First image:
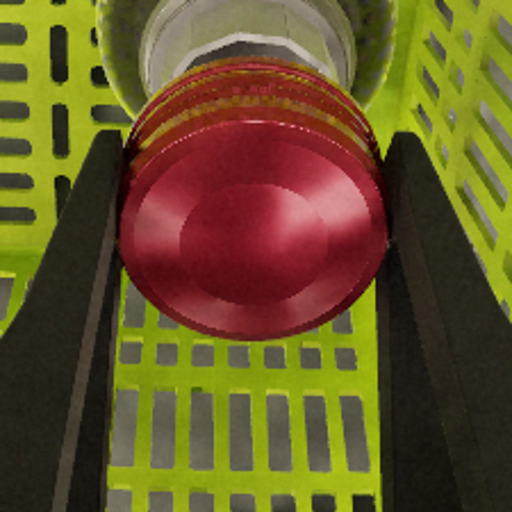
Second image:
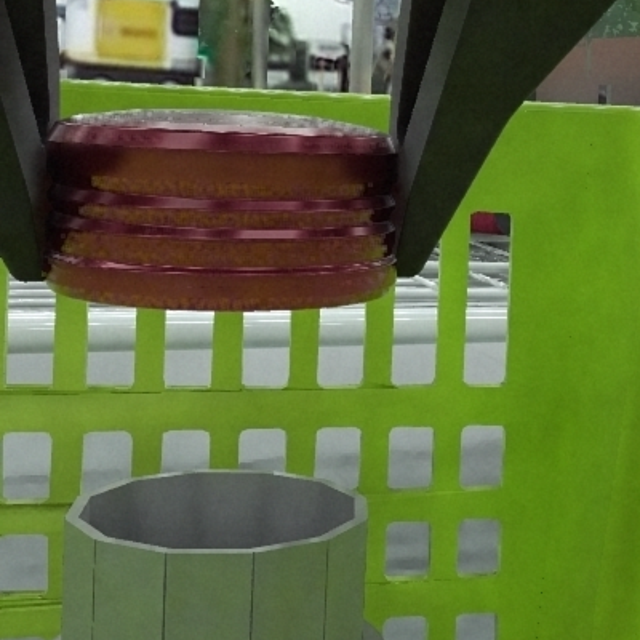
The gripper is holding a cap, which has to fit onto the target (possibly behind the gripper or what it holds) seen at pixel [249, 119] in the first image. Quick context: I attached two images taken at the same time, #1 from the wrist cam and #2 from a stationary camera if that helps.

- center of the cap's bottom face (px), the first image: (250, 168)
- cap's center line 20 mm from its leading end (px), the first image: (254, 246)
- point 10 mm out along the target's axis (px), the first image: (250, 148)
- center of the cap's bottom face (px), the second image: (223, 289)
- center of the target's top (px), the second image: (221, 506)
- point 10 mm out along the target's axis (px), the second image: (224, 420)
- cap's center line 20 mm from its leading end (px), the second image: (228, 114)
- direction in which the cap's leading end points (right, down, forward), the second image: [-0.06, 0.99, 0.10]
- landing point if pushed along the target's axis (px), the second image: (216, 495)
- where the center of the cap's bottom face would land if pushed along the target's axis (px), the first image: (247, 96)
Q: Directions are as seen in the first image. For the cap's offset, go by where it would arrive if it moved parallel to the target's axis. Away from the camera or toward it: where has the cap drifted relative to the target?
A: Toward it
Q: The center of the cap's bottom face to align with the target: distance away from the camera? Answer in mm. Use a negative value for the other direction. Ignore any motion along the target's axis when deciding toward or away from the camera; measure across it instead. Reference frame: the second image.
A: -4.5
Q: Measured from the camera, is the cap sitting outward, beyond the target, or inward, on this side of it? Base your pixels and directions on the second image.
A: Outward
